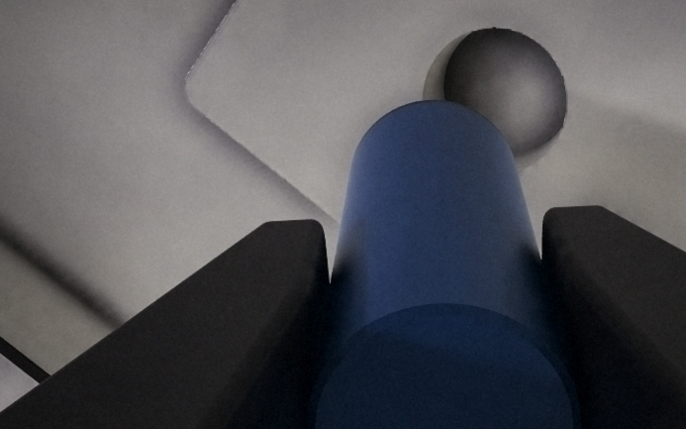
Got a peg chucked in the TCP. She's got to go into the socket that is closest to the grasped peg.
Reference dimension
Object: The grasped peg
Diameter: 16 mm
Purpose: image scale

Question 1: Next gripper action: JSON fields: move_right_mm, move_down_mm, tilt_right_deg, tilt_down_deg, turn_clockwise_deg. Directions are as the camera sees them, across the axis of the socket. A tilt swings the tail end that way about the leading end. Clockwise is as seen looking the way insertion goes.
{"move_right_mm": 2.0, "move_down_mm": -3.9, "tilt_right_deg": -12, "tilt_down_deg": -6, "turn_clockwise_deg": 0}
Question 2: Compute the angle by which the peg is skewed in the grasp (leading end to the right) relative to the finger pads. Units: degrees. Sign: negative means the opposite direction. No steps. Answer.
+1
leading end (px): (433, 180)
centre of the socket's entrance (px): (494, 102)
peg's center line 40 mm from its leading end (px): (441, 367)
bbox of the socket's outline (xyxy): [423, 28, 565, 173]
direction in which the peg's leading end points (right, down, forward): [-0.02, -0.40, 0.92]
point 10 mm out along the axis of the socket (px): (481, 114)
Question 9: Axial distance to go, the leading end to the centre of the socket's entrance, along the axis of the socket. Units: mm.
Unclear from nearly end-on: probably 20 to 35 mm. A side view would settle it.
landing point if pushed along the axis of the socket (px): (477, 135)
